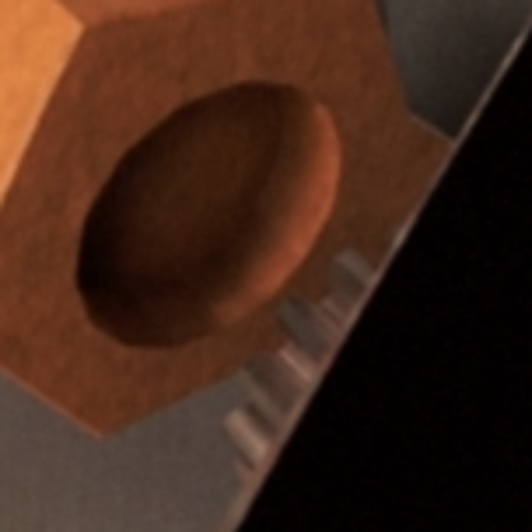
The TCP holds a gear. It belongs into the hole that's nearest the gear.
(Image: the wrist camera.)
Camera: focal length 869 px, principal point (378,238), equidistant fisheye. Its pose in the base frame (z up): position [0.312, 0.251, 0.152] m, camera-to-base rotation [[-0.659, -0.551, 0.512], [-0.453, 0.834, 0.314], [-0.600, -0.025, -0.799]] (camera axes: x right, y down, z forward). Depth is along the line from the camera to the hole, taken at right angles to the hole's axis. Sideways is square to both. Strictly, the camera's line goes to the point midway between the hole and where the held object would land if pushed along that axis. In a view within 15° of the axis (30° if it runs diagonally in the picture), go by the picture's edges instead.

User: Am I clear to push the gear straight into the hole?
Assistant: No. Tilt the gear's rear end 5 deg farther from the camera, pivoting on its leading end. Shift the gear 6.1 mm closer to the camera. Then guide it straight in.

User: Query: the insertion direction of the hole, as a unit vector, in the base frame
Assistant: [1.00, 0.00, 0.00]

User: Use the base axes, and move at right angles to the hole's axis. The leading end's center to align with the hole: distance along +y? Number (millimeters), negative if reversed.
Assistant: -2.6

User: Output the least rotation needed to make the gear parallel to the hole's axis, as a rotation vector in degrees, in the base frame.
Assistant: [0, -4, -2]
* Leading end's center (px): (365,361)
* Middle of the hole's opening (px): (217,224)
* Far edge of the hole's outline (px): (280,285)
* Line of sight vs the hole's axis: 51 deg
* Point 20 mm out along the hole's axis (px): (308,312)
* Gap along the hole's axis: 27.3 mm
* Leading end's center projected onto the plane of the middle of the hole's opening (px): (239,241)
